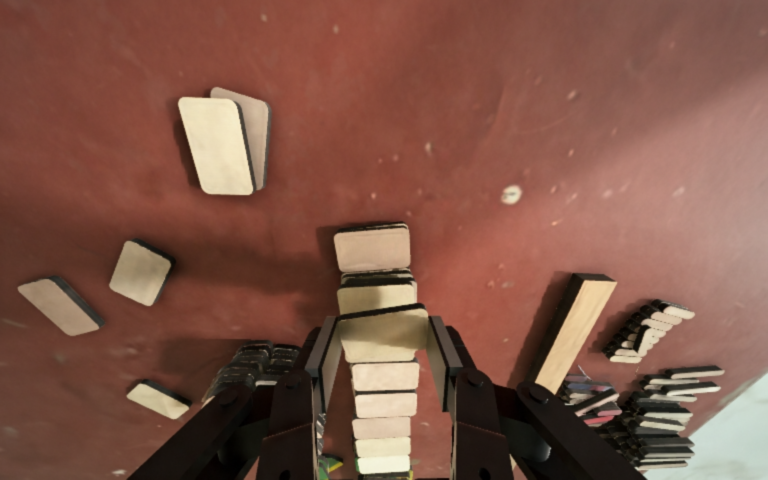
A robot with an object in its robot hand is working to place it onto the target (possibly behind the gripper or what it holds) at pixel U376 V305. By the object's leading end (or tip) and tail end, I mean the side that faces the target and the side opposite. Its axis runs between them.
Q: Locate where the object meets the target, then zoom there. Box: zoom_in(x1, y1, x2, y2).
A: zoom_in(310, 220, 470, 380)
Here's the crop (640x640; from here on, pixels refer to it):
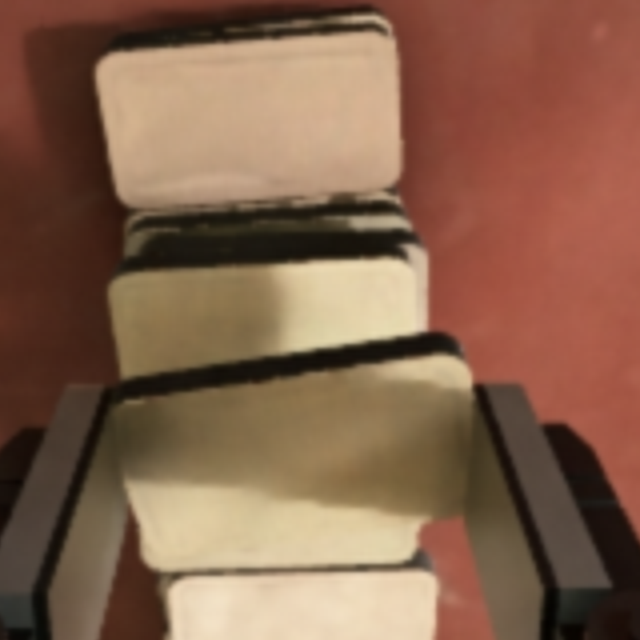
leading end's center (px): [299, 434]
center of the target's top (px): [265, 340]
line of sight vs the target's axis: 39°
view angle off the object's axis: 45°
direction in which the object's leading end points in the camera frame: [-0.01, -0.40, 0.92]
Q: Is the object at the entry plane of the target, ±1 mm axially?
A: no
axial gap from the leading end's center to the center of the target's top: 0.022 m
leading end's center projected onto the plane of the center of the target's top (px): [295, 331]
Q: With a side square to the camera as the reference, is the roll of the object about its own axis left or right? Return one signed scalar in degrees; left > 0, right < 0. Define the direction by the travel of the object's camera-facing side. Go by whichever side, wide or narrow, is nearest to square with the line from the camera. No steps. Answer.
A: 10
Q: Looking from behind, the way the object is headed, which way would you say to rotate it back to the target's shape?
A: Clockwise.
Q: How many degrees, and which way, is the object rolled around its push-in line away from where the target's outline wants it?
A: 8° counterclockwise.
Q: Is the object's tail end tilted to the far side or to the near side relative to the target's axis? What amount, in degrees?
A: 0°
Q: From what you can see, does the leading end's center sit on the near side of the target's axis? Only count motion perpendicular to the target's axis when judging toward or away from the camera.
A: yes
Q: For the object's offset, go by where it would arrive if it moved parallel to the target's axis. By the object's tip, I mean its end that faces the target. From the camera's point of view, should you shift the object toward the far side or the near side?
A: The far side
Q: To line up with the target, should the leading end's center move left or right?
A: left
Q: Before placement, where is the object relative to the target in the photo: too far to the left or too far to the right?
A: It's too far to the right.
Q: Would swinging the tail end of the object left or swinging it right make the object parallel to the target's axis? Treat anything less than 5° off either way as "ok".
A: ok
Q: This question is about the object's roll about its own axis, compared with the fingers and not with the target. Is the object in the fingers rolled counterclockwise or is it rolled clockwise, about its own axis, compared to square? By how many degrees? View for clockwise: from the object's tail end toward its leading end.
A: 10° counterclockwise
